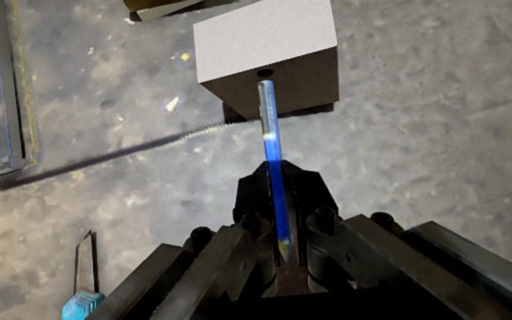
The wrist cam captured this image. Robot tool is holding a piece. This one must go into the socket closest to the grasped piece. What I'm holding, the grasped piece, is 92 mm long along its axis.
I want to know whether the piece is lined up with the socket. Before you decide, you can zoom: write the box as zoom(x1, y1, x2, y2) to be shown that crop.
zoom(190, 60, 300, 170)
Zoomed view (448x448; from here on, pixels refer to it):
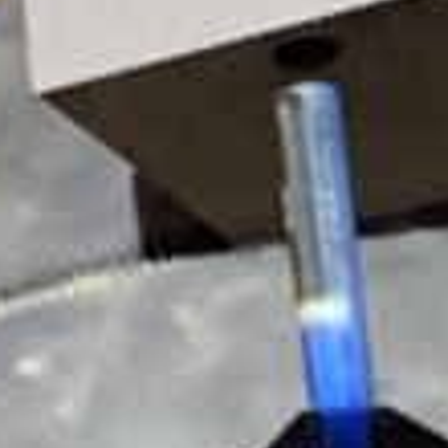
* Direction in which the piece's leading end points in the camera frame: [-0.12, -0.99, 0.00]
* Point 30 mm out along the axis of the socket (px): (334, 277)
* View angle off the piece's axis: 74 degrees
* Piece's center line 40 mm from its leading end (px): (343, 411)
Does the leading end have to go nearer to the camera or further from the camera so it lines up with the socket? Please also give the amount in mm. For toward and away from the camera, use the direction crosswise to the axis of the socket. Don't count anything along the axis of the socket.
Further, 3.5 mm
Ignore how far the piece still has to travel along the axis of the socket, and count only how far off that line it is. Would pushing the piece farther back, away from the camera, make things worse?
No
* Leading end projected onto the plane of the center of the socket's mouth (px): (298, 41)
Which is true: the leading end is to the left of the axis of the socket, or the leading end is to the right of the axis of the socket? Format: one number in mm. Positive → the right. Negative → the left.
-0.9
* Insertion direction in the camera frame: [-0.11, -0.98, 0.15]
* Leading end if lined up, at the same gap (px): (312, 104)
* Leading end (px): (304, 93)
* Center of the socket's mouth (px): (306, 54)
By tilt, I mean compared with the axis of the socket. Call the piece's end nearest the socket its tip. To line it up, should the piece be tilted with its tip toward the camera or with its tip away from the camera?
Tilt it 9° with its tip away from the camera.
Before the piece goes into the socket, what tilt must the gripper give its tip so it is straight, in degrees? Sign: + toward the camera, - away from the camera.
-9°
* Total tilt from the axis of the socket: 9 degrees
